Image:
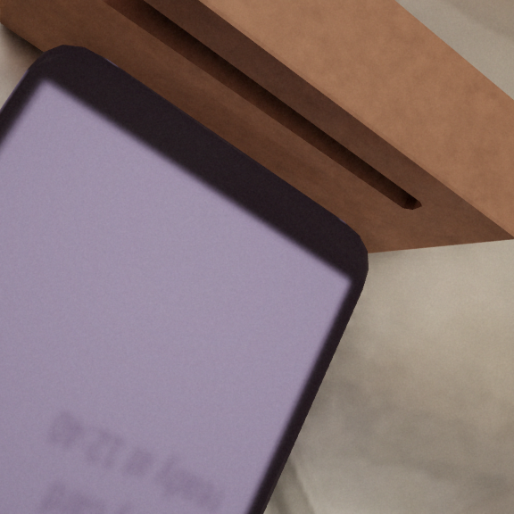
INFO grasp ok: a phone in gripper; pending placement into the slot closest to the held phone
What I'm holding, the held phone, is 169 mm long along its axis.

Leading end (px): (229, 149)
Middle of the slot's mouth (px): (261, 100)
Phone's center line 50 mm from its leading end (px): (98, 390)
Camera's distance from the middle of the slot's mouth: 10.9 cm
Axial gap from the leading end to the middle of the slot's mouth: 9.2 mm
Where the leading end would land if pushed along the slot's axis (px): (251, 109)
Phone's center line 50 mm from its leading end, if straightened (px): (97, 388)
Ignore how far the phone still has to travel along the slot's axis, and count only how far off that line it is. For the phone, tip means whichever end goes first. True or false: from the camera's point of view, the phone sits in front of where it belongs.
False
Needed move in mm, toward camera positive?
4.9 mm
